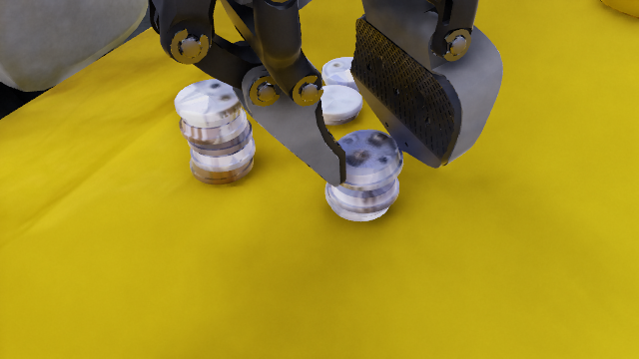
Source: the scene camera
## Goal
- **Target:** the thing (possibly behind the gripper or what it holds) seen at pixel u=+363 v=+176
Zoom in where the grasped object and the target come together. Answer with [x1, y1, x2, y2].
[290, 120, 430, 260]
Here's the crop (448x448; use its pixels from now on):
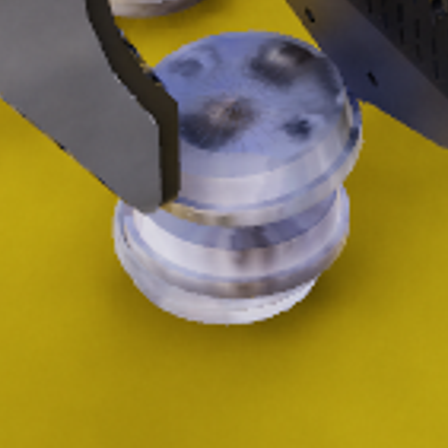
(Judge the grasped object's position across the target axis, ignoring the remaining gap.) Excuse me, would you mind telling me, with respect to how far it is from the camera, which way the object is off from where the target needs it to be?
Too near the camera
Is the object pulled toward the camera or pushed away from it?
pulled
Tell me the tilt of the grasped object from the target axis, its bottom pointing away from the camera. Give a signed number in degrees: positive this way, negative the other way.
6
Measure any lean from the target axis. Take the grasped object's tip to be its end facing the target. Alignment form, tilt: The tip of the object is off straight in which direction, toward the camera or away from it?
The tip is off straight by 6° away from the camera.
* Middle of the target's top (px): (236, 182)
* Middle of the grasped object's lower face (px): (244, 144)
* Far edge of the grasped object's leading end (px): (243, 65)
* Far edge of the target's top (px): (237, 118)
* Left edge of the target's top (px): (133, 180)
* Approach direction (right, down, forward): [0.04, 0.76, 0.64]
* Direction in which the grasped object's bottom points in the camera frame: [0.17, 0.69, 0.70]
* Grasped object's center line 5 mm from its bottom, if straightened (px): (244, 108)
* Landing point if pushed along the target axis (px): (243, 197)
